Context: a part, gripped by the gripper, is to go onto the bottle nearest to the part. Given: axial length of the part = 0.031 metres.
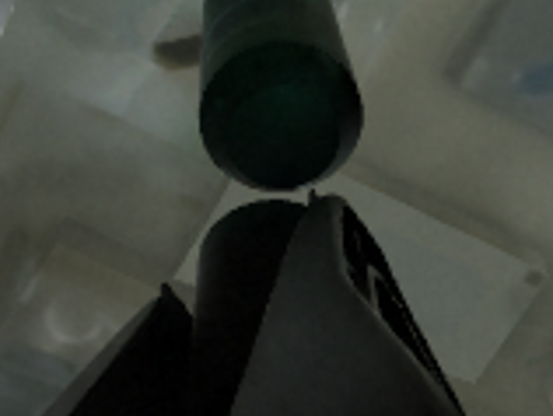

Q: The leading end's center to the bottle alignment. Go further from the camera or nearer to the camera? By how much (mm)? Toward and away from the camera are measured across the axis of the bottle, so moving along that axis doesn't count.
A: Nearer, 4 mm
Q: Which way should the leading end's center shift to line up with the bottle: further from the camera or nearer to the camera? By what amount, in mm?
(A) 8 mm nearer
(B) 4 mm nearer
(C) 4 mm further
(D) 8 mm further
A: B
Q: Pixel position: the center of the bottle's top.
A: [284, 137]
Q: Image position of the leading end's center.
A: [273, 264]
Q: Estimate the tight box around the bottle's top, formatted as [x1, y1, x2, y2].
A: [223, 81, 344, 192]
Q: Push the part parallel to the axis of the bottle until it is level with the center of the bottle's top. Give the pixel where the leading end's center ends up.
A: [263, 160]
